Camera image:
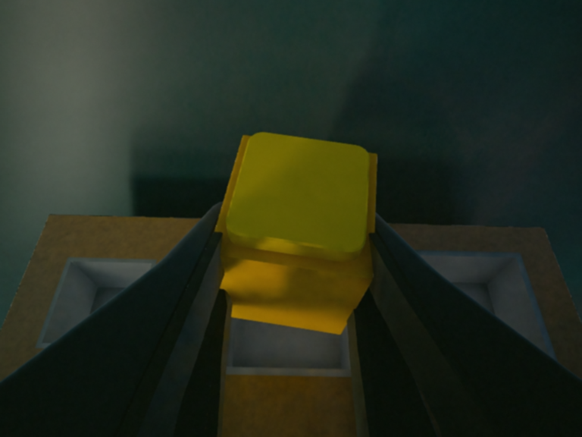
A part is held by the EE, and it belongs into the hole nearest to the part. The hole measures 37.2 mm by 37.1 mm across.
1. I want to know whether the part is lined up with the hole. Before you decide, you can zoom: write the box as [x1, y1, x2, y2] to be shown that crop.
[90, 137, 390, 437]
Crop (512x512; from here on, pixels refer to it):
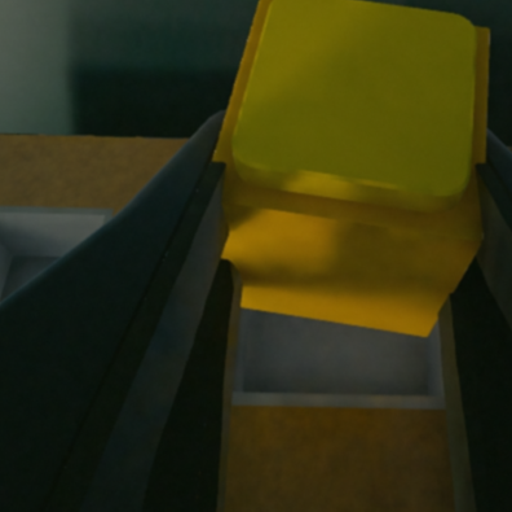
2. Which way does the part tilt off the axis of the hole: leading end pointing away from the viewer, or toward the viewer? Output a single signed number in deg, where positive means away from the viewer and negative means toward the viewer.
0
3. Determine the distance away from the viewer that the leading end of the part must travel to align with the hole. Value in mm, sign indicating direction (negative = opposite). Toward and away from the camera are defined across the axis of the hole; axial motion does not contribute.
-6.1
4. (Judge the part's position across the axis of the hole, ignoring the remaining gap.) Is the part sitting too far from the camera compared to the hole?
Yes
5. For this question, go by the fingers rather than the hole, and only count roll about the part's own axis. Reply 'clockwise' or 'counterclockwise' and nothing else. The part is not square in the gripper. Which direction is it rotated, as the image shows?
clockwise
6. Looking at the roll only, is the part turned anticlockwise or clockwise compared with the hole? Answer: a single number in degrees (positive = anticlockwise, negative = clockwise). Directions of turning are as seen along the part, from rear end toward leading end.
-8
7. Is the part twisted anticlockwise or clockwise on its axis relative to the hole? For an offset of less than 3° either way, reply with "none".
Clockwise
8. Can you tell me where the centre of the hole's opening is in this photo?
(339, 286)
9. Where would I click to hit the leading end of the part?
(344, 232)
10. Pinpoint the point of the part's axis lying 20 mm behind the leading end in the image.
(350, 176)
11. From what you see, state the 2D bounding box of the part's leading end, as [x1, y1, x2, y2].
[233, 141, 440, 338]
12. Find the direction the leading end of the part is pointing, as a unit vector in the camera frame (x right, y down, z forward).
[-0.05, 0.53, 0.85]
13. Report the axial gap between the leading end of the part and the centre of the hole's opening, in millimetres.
10.6
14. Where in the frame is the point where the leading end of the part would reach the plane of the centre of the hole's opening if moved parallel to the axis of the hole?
(342, 255)
